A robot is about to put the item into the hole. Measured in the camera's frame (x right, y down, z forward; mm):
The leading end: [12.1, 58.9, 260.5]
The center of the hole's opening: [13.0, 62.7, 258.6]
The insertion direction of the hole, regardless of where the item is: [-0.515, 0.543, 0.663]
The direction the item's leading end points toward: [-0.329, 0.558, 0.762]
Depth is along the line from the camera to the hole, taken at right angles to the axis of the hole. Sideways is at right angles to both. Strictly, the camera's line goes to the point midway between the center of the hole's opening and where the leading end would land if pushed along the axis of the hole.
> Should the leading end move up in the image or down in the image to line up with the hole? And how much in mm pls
Down, 4 mm

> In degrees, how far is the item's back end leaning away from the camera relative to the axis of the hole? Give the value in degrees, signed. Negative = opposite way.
-11

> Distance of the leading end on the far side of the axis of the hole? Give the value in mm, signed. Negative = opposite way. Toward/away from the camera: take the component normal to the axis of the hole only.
2
